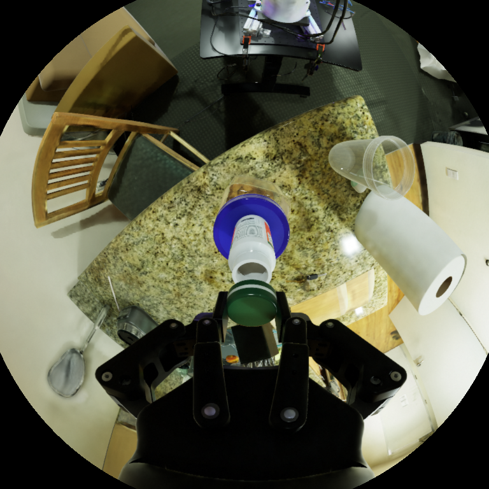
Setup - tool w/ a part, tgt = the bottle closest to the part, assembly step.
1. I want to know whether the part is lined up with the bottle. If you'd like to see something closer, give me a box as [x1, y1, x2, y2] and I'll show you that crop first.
[210, 220, 310, 320]
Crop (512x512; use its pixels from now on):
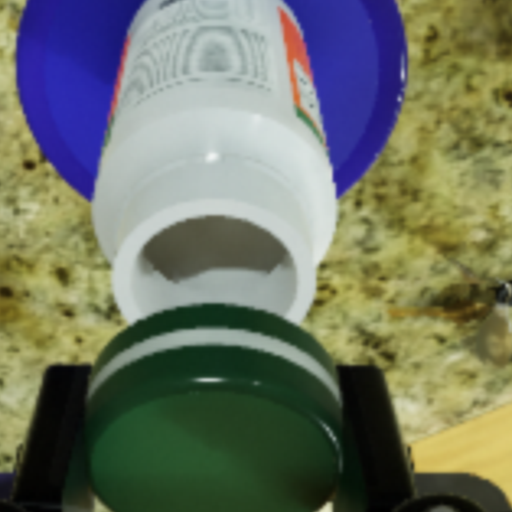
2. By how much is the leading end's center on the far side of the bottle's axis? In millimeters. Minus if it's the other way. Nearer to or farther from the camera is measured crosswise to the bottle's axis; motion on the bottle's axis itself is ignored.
-5.2
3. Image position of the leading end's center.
(214, 397)
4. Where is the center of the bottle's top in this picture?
(214, 284)
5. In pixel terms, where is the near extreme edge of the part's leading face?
(215, 303)
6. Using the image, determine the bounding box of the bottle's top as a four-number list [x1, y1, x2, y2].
[112, 199, 317, 359]
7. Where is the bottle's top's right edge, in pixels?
(317, 284)
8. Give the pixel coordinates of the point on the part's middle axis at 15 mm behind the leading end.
(212, 473)
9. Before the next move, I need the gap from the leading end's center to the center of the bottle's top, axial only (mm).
34.6 mm
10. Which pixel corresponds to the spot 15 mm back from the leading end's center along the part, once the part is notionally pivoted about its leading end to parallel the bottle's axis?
(213, 471)
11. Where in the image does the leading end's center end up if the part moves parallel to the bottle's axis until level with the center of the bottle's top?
(215, 262)
